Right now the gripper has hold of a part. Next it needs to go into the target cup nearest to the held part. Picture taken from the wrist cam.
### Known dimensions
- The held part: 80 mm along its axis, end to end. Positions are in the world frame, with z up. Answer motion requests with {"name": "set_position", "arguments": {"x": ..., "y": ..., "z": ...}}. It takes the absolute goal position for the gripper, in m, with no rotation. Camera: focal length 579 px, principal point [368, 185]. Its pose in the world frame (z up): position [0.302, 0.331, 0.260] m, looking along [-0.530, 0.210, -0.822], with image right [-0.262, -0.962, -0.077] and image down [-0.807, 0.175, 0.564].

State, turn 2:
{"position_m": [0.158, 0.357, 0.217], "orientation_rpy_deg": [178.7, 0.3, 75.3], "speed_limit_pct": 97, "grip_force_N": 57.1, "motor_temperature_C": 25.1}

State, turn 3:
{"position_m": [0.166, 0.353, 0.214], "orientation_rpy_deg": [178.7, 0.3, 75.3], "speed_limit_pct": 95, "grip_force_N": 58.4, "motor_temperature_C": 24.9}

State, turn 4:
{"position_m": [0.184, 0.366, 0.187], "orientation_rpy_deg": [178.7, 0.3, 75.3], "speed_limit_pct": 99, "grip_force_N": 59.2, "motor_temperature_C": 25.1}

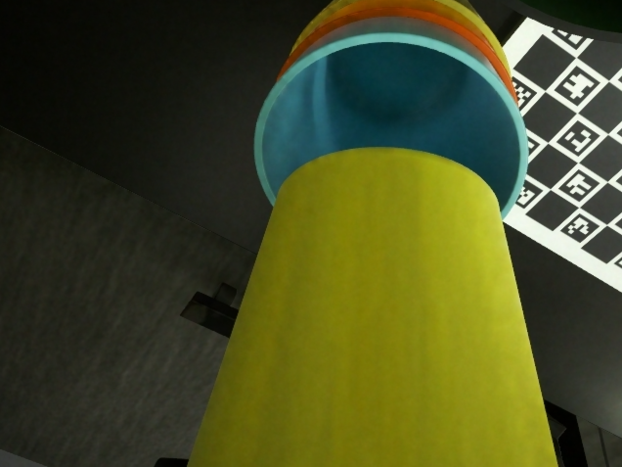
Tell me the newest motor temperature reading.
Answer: 25.1 C
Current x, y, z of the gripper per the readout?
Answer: [0.184, 0.366, 0.187]
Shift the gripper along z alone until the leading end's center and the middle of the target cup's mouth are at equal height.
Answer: {"name": "set_position", "arguments": {"x": 0.184, "y": 0.366, "z": 0.171}}
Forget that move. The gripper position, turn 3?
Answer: [0.166, 0.353, 0.214]
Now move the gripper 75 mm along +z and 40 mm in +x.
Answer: {"name": "set_position", "arguments": {"x": 0.224, "y": 0.366, "z": 0.262}}
